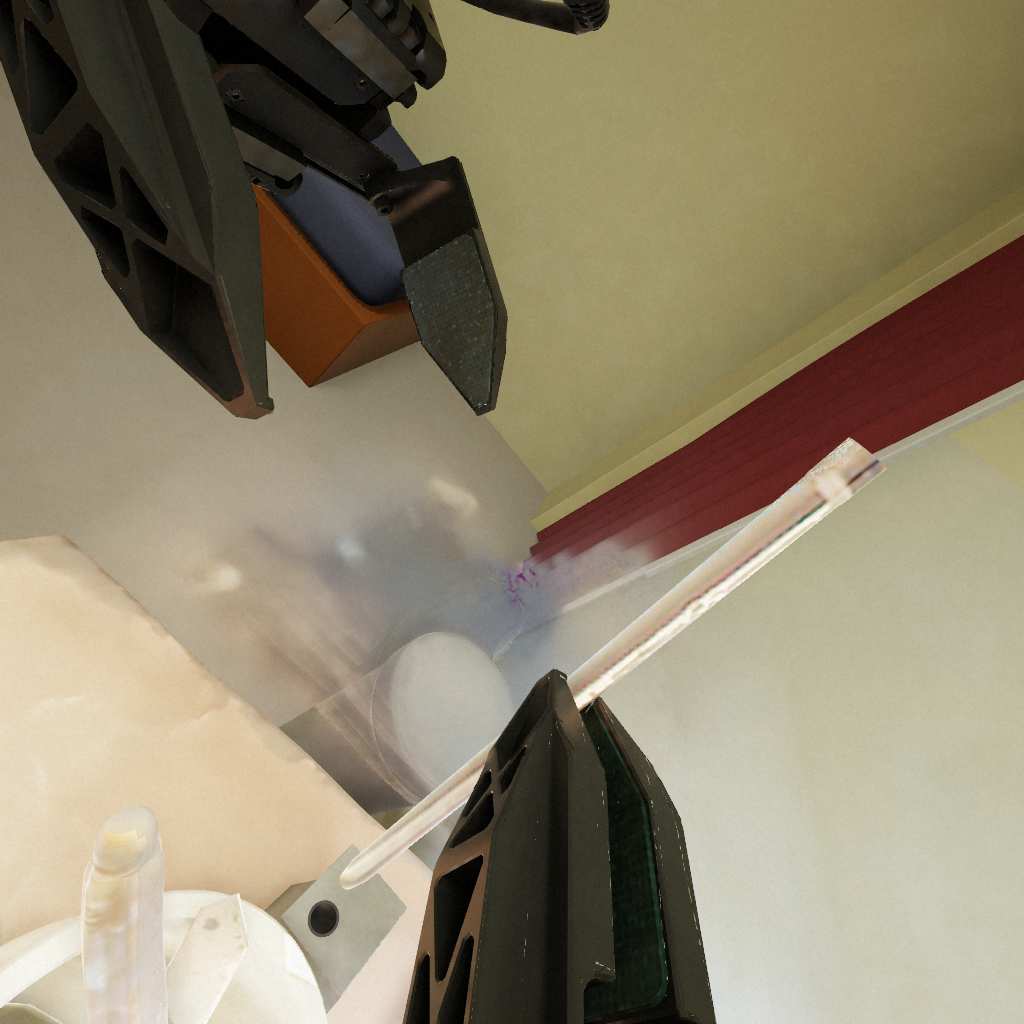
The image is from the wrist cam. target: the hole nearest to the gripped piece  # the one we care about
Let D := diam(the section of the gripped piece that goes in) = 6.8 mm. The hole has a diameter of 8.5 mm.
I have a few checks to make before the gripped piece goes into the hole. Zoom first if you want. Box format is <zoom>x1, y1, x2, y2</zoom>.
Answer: <zoom>220, 790, 440, 1010</zoom>
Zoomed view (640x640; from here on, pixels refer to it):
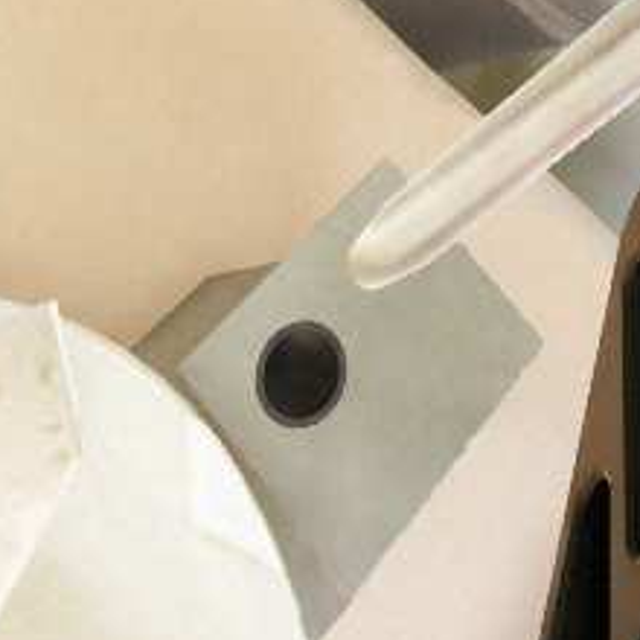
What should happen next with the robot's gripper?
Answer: Tilt the gripped piece's tail end 8° left and 4° up in the image, pivoting on its leading end. Shift the gripped piece 3.1 mm right and 4.7 mm up in the image. Then guide it straight in.
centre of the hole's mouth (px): (301, 373)
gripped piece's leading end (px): (370, 261)
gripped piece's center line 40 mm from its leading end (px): (583, 86)
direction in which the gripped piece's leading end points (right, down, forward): [-0.61, 0.68, 0.40]
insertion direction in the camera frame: [-0.50, 0.79, 0.37]
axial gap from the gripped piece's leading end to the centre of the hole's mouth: 31.9 mm
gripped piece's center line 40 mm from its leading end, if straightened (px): (536, 32)
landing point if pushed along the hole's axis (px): (260, 414)
